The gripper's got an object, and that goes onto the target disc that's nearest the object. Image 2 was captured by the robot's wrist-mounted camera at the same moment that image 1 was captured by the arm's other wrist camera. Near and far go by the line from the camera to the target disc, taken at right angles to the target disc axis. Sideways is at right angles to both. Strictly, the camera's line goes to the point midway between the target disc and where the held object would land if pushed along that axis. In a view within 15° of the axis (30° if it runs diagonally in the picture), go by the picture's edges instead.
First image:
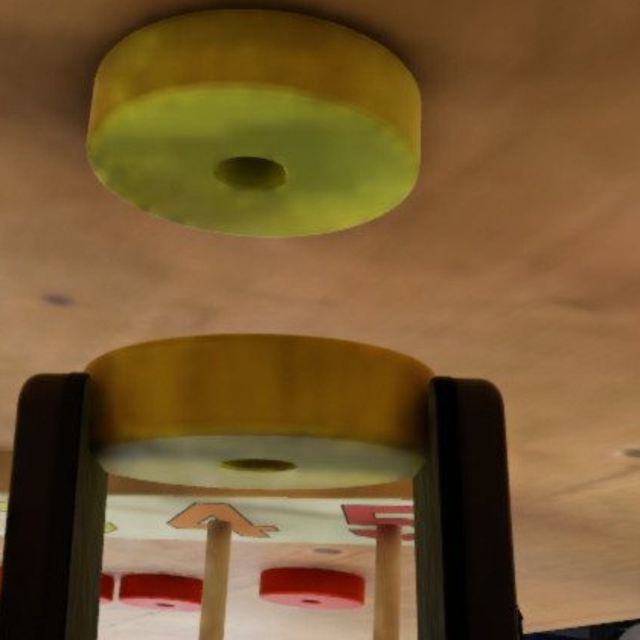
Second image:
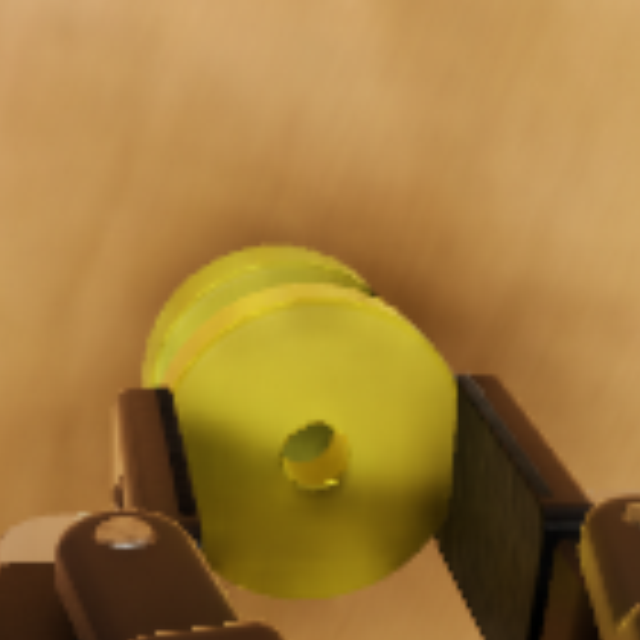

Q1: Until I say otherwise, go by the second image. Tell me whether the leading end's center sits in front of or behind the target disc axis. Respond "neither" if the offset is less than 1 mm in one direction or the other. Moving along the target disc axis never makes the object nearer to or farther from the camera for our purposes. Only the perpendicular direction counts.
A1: In front
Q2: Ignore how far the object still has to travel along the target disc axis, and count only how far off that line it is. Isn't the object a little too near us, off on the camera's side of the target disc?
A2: Yes
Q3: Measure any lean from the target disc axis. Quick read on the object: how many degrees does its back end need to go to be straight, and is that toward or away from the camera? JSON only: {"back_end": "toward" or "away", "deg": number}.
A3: {"back_end": "away", "deg": 5}
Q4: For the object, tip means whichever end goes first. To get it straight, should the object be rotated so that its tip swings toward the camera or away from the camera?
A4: Toward the camera
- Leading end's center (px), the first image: (259, 376)
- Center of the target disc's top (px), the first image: (250, 173)
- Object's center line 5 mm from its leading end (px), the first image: (258, 423)
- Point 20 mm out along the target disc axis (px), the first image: (237, 350)
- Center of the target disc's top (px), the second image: (283, 390)
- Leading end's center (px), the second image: (301, 431)
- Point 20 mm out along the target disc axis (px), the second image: (316, 447)
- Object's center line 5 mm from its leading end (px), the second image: (309, 444)
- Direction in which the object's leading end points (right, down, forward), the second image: [-0.01, -0.24, 0.97]
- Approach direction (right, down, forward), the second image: [-0.06, -0.31, 0.95]
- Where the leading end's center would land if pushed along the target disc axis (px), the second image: (267, 371)
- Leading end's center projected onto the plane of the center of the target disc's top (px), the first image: (272, 186)
